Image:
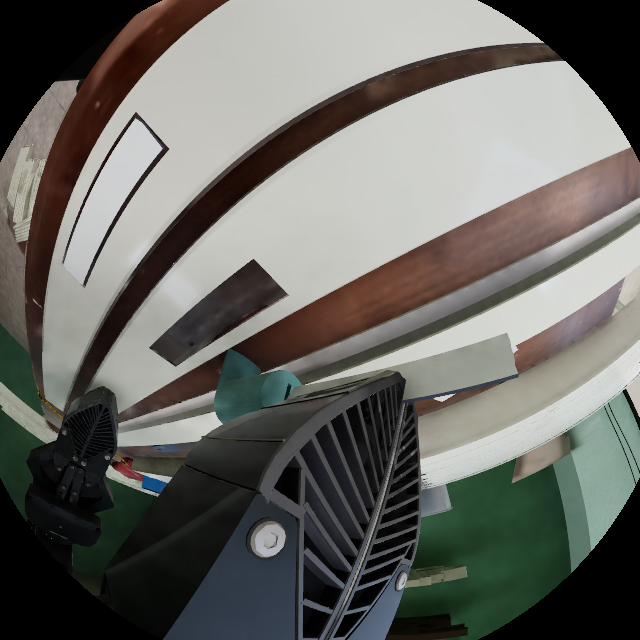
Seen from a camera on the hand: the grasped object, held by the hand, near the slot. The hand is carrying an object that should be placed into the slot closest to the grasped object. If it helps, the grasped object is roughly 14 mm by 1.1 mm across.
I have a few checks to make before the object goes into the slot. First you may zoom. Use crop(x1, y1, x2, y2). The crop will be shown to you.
crop(230, 340, 330, 440)
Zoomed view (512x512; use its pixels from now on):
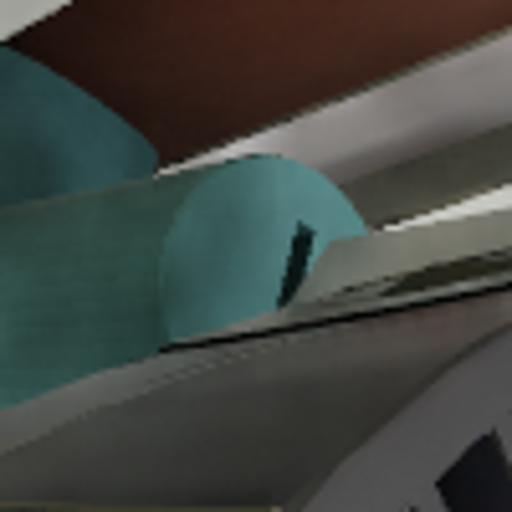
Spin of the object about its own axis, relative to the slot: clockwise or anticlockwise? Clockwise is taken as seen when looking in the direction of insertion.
clockwise
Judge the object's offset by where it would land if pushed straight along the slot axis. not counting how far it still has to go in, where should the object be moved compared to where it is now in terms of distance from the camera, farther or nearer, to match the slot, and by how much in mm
farther, 5.0 mm
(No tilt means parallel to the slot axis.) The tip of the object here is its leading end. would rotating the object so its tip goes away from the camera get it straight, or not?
no
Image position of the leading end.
(288, 311)
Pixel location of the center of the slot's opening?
(286, 309)
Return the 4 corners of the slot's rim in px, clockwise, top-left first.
(297, 219), (315, 231), (276, 402), (256, 393)
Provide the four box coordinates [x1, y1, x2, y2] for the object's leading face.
[233, 240, 338, 386]
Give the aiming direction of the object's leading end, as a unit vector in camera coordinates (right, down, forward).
[-0.72, 0.31, 0.63]
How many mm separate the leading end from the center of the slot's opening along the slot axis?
5.1 mm
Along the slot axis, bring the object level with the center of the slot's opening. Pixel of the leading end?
(241, 316)
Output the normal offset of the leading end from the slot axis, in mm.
5.0 mm
